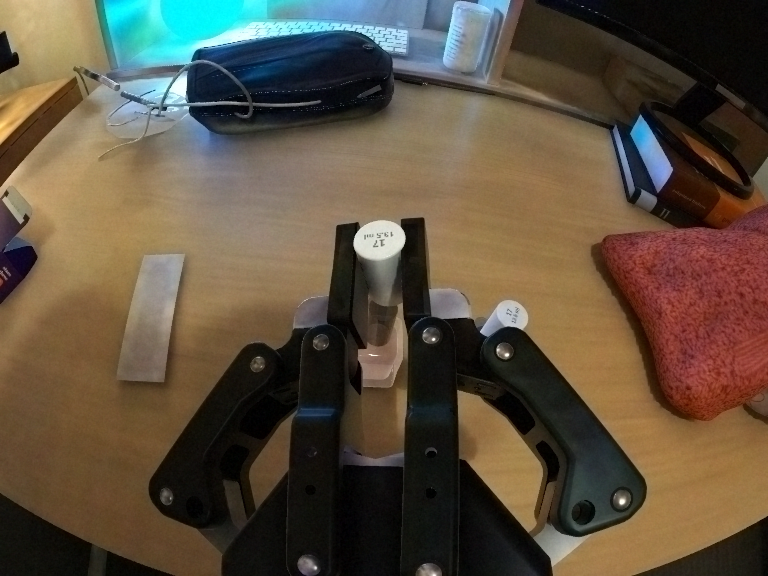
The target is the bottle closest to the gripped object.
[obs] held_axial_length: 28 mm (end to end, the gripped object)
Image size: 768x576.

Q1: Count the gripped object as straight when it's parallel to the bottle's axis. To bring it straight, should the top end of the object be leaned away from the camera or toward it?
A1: Lean it 4 degrees away from the camera.

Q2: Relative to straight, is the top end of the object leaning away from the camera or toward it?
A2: It leans 4 degrees toward the camera.

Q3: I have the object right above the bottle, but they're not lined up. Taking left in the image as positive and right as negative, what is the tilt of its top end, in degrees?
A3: 14°

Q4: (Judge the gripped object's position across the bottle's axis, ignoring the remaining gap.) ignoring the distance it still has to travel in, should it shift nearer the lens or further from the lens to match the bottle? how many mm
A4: further from the lens, 7 mm

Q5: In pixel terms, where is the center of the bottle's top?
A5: (383, 308)

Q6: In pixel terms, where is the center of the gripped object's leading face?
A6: (390, 286)

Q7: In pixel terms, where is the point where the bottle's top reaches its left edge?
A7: (368, 305)

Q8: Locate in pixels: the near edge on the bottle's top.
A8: (380, 321)

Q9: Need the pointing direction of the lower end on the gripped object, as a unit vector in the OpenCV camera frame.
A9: [0.14, 0.55, 0.82]

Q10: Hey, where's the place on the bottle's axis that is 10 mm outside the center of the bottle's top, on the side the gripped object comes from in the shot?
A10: (386, 295)

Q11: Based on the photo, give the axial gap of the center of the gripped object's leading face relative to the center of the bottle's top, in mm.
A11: 27 mm

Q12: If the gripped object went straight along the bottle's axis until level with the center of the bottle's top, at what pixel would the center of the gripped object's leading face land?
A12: (382, 322)

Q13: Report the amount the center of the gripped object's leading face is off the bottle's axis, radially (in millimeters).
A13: 7 mm
